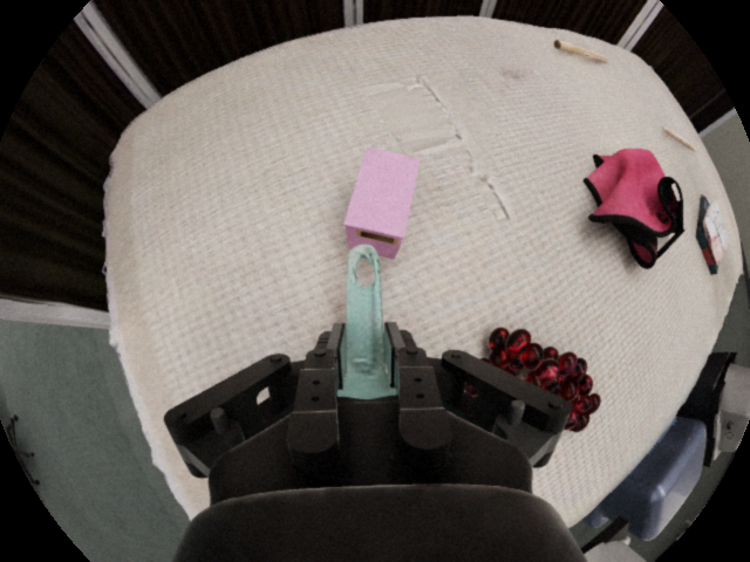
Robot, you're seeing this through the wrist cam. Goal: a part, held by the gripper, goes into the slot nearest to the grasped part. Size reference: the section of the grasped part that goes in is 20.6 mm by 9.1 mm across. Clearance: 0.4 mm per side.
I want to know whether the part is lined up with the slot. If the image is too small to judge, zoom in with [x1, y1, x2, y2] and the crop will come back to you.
[270, 220, 440, 390]
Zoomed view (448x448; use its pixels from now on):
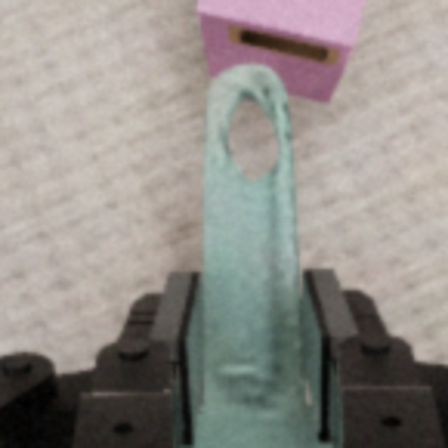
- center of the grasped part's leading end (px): [247, 67]
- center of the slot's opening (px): [283, 45]
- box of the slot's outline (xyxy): [238, 28, 329, 61]
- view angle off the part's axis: 74°
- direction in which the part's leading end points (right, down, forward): [-0.03, -0.99, 0.15]
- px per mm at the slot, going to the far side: 1.3
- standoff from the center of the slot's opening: 8.3 mm
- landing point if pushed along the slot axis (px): [255, 34]

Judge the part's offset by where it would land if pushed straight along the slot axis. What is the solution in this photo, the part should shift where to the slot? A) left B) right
B

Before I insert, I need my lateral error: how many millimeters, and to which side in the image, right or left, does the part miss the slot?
6.8 mm, left

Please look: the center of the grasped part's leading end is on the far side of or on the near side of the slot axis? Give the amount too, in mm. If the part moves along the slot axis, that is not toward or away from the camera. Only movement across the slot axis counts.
Unclear from this view: somewhere between 8.0 mm to the near side and 2.0 mm to the far side. A closer look or another angle would help.

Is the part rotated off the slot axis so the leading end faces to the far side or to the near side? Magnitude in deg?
0°

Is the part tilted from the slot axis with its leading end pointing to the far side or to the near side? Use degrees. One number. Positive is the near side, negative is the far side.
0

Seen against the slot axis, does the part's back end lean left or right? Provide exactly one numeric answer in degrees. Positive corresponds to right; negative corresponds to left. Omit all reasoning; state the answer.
+15

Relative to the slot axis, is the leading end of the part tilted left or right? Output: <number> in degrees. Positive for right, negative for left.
-15
